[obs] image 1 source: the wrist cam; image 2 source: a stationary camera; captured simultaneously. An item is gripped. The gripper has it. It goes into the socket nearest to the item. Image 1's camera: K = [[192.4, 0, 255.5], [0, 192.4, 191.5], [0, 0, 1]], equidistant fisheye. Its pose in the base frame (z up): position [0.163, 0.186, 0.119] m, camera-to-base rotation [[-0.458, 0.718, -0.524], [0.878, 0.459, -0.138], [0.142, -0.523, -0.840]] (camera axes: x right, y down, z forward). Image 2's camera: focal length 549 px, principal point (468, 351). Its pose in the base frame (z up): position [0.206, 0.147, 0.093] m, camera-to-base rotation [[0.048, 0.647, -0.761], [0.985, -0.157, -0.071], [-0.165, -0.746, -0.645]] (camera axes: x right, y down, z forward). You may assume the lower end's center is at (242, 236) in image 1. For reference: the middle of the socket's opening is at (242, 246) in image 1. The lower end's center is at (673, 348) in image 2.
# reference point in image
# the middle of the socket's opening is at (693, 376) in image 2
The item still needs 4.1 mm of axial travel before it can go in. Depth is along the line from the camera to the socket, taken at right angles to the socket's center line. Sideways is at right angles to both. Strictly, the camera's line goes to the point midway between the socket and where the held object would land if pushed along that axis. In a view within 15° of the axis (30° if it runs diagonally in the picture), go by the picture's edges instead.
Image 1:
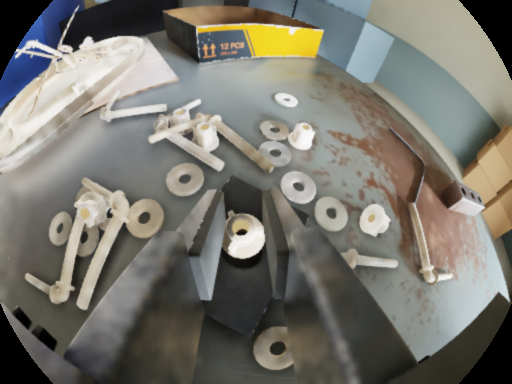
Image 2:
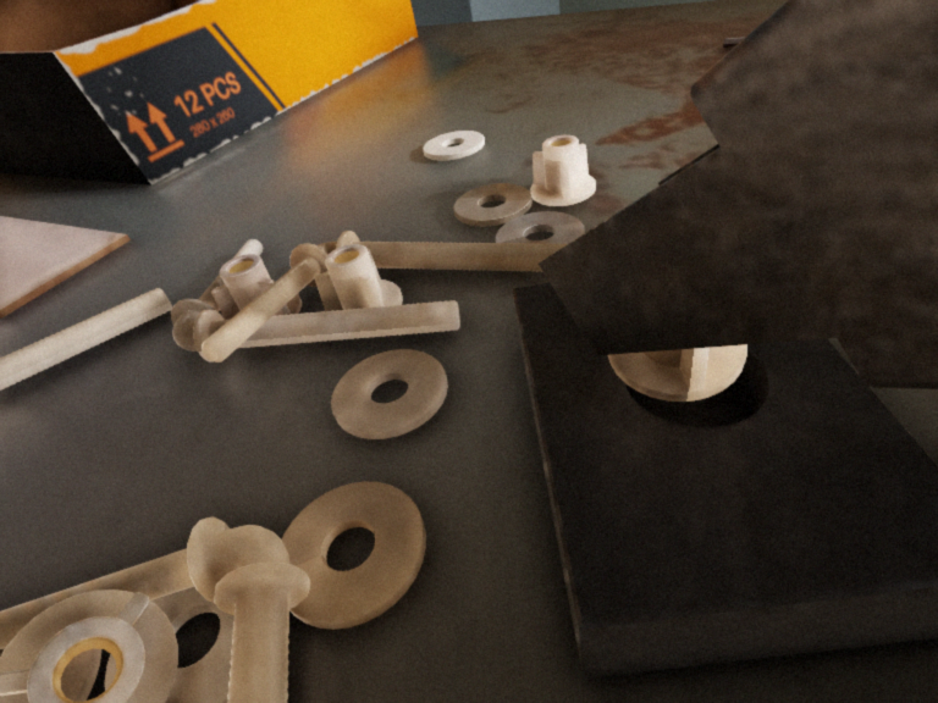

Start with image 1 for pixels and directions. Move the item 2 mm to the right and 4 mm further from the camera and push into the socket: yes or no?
No. That move goes the wrong way. Tilt the item's top 5.0° to the right and 7.9° further from the camera, pivoting on its lower end. Shift the item 2 mm to the right and 4 mm nearer to the camera. Then guide it straight in.

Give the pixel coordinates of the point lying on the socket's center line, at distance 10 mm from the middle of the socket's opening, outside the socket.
(244, 241)

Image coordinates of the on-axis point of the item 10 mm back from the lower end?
(241, 231)

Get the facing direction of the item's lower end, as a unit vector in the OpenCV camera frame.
[-0.03, 0.43, 0.90]

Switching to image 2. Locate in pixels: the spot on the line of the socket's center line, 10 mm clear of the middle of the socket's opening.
(699, 334)

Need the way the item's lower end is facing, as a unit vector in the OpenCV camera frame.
[0.21, 0.63, 0.75]

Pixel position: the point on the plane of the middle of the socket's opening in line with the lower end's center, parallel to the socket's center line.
(672, 365)

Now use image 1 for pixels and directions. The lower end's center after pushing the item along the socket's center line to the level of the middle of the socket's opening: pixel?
(241, 238)

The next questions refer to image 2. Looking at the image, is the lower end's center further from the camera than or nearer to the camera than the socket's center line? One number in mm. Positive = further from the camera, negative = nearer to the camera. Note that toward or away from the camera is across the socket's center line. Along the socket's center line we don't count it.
2
